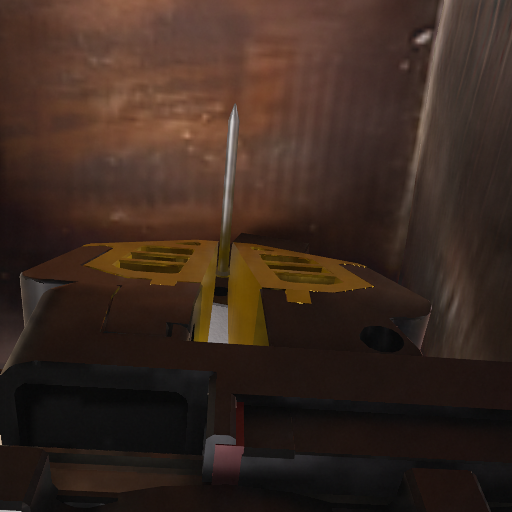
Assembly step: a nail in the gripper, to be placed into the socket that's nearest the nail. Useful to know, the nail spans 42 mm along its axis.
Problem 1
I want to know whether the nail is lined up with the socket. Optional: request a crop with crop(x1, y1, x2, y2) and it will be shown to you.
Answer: crop(120, 140, 330, 350)
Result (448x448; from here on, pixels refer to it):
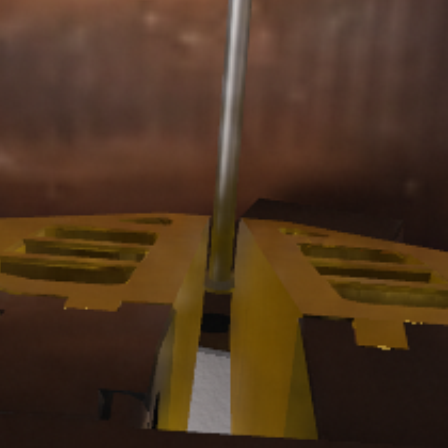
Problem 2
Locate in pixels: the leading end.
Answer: (219, 283)
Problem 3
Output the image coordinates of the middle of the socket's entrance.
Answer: (212, 322)
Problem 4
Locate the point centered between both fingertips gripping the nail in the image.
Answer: (219, 267)
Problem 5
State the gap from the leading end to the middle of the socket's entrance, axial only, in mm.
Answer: 7.5 mm
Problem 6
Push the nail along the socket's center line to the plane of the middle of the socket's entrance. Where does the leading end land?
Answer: (215, 341)
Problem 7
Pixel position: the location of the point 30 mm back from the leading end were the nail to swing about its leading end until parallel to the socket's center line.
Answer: (236, 27)
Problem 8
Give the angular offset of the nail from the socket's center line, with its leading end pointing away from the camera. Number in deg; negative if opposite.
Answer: 6
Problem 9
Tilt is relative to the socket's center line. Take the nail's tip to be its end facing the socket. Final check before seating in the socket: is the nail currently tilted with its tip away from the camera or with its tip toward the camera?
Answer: It is tilted with its tip 6° away from the camera.
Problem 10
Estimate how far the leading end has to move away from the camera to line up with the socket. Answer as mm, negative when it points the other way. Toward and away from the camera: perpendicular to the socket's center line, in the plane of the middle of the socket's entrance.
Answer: 5.6
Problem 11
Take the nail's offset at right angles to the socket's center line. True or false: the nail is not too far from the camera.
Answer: True
